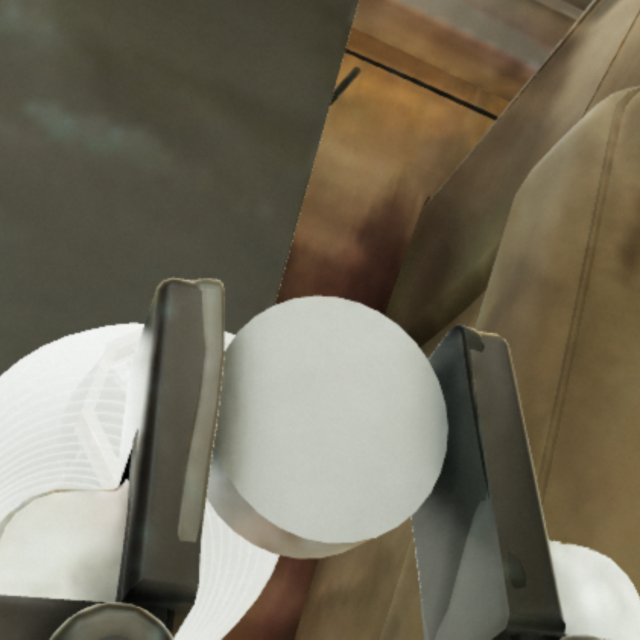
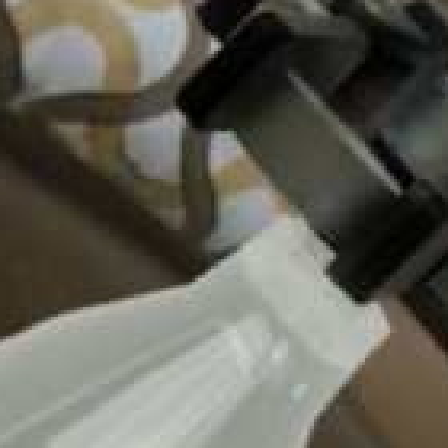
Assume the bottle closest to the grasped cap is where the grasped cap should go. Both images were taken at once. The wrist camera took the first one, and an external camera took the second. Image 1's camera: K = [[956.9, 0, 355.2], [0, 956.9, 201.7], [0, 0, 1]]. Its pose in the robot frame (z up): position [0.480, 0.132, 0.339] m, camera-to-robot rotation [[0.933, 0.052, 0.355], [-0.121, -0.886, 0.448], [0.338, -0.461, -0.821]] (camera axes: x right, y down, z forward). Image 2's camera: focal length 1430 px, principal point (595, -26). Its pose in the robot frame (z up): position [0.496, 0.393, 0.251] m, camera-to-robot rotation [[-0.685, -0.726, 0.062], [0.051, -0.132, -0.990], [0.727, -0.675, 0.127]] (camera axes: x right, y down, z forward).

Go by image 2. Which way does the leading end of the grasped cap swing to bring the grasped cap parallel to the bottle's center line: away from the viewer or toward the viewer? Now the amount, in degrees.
0°
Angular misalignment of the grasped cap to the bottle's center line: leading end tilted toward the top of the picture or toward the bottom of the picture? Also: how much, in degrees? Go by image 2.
0°
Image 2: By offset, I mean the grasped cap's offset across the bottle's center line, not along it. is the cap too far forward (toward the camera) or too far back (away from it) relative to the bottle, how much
too far back, 6.5 mm
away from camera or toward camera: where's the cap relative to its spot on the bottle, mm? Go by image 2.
away from camera, 6.5 mm
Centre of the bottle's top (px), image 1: (181, 404)
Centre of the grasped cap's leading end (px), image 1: (304, 437)
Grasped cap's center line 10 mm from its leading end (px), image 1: (328, 416)
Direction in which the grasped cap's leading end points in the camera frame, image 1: [-0.33, 0.45, 0.83]
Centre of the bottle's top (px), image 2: (337, 272)
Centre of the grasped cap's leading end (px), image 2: (291, 187)
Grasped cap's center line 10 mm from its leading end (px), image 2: (338, 144)
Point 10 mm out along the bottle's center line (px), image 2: (386, 227)
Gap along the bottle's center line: 2.8 mm
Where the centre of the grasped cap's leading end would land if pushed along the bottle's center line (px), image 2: (277, 199)
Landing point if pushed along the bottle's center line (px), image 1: (298, 443)
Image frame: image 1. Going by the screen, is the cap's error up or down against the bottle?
The error is down on the screen.
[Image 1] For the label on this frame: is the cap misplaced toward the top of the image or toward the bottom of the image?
Bottom
